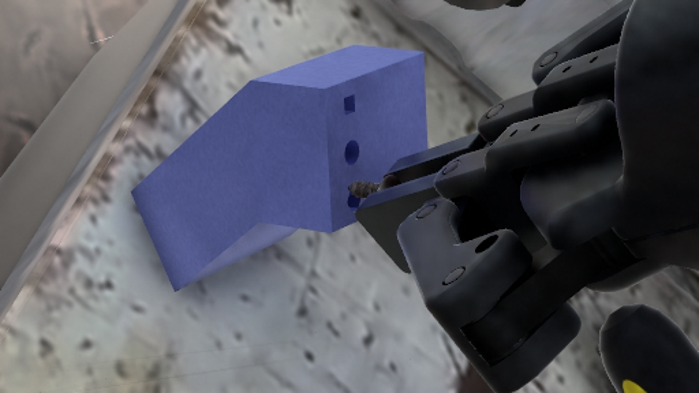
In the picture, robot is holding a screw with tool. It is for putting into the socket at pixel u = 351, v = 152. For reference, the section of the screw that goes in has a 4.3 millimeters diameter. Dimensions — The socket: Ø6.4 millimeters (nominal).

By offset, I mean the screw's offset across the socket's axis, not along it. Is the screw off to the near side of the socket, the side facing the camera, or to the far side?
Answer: near
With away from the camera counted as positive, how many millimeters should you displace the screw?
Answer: 3.5 mm
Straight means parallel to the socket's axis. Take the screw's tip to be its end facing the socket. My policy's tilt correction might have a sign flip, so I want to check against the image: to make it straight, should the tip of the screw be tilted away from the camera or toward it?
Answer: The tip should be tilted toward the camera.
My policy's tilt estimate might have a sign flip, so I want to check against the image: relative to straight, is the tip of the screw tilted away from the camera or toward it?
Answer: The tip is tilted away from the camera.
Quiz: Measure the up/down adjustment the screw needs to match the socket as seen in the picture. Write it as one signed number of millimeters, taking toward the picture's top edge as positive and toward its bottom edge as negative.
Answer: +9.0 mm
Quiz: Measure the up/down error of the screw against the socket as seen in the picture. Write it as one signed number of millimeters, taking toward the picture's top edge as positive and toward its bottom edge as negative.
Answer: -9.0 mm
